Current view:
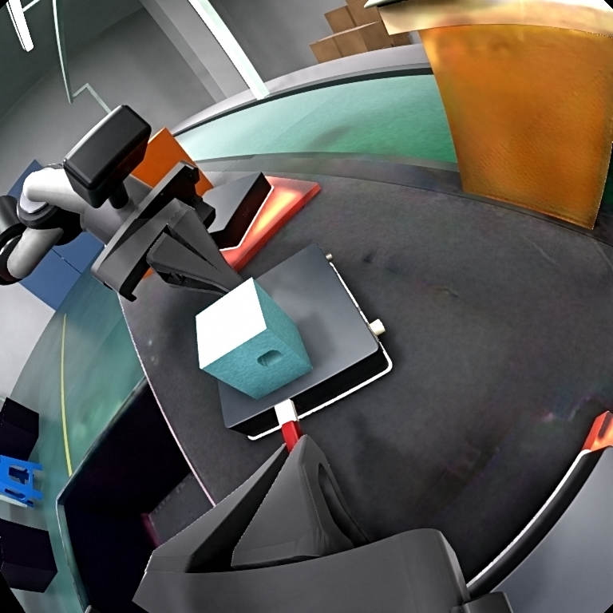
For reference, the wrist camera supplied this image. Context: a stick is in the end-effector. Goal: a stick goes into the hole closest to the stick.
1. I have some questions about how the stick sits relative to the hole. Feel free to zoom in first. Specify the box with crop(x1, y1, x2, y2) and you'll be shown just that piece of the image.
crop(210, 330, 340, 460)
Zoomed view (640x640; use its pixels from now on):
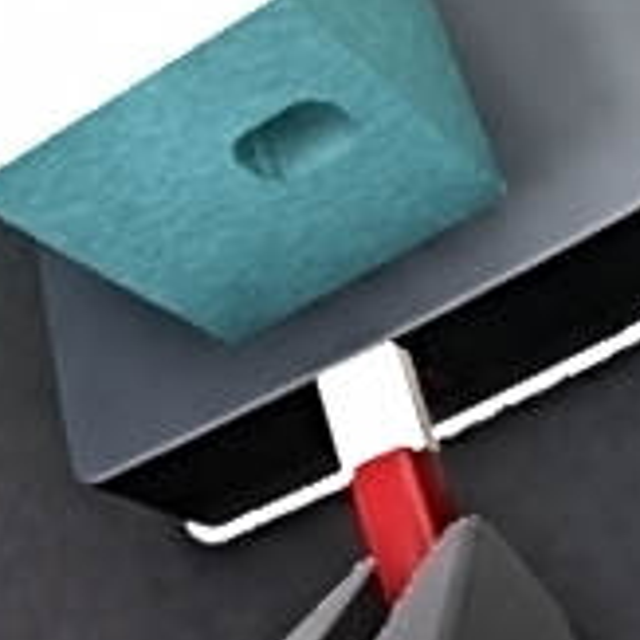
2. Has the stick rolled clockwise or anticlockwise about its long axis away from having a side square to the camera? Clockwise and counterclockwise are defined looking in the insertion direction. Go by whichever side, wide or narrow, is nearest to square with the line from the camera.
anticlockwise
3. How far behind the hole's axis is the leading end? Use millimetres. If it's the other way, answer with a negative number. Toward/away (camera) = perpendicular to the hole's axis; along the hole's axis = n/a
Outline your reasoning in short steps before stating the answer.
Leading end at (363, 363), hole at (296, 142)
Gap along the axis ≈ 23.5 mm
Pushed straight in, it lands at (302, 164)
Its miss has a component of 22.8 px away from the viewer
Scale that way ≈ 5.79 px/mm
Offset = 22.8 / 5.79 = 3.9 mm
So: 3.9
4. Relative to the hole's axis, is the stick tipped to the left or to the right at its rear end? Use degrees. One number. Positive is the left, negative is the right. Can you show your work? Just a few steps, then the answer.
Leading end at (363, 363)
10 mm back along its center line: (392, 461)
If it were straight, that would be at (393, 458)
The difference has a component of 1.4 px to the left
At about 11.32 px/mm, that's 1.4 / 11.32 = 0.1 mm
Its rear end leans asin(0.1 / 10) = 1° that way, so its leading end points to the right
So: 1
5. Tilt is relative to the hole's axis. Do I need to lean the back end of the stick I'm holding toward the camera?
Yes.
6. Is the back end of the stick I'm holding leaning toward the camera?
No.
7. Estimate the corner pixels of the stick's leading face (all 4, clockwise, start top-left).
(317, 376), (390, 341), (409, 350), (336, 385)
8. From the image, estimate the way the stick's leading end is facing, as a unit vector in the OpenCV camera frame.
[-0.30, -0.71, 0.64]
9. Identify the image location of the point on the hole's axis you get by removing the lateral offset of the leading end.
(358, 344)
